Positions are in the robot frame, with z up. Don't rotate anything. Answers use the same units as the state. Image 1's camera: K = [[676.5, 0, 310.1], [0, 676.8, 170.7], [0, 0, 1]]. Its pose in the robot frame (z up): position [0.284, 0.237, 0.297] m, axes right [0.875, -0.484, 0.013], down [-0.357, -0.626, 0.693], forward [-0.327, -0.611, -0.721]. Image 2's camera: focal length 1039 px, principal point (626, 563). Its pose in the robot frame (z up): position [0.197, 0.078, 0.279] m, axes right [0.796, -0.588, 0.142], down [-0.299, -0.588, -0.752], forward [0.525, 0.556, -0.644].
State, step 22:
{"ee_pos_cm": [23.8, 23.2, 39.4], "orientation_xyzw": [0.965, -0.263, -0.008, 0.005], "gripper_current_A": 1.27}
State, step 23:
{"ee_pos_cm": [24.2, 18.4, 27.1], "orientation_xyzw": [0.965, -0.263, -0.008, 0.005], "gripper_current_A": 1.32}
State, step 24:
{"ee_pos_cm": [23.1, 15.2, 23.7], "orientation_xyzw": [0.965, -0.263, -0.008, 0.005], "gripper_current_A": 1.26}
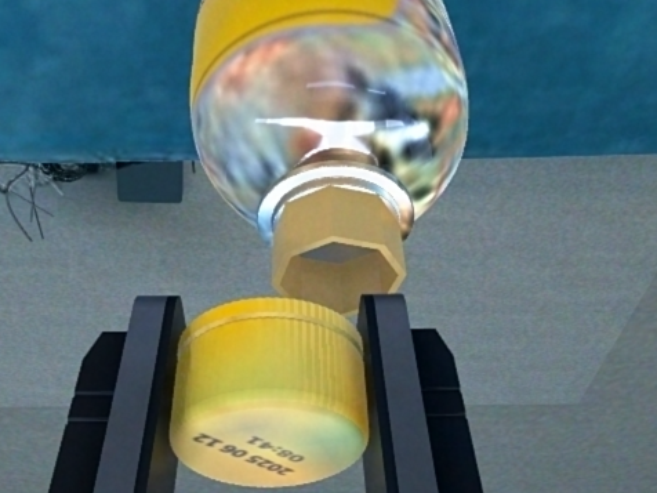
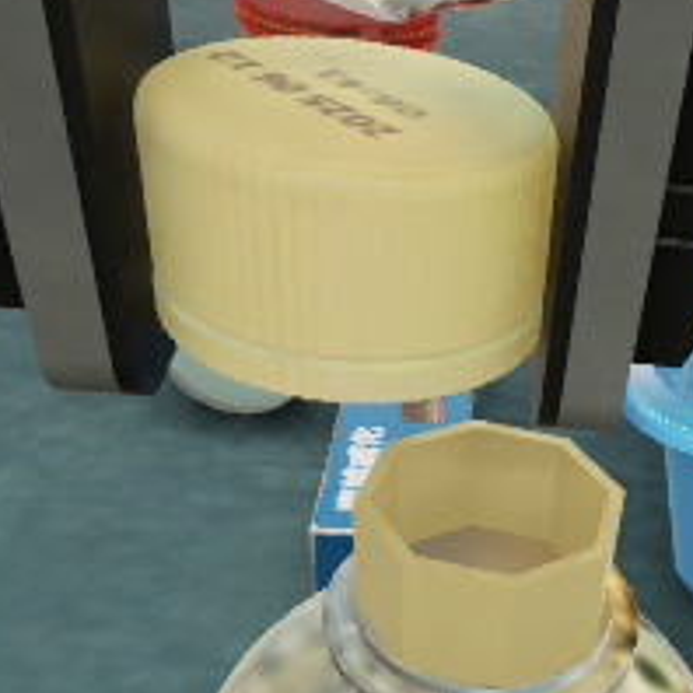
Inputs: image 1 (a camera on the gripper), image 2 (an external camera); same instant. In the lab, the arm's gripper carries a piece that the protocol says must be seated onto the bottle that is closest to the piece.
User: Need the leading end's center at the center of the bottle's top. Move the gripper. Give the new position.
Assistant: [24.0, 14.3, 22.0]
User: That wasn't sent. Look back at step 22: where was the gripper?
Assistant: [23.8, 23.2, 39.4]
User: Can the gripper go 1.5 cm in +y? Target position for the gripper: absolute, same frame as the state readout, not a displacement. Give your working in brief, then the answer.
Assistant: Now at [23.1, 15.2, 23.7]
Move by [0.0, 1.5, 0.0]
x: 23.1 + 0.0 = 23.1
y: 15.2 + 1.5 = 16.7
z: 23.7 + 0.0 = 23.7
Answer: [23.1, 16.7, 23.7]
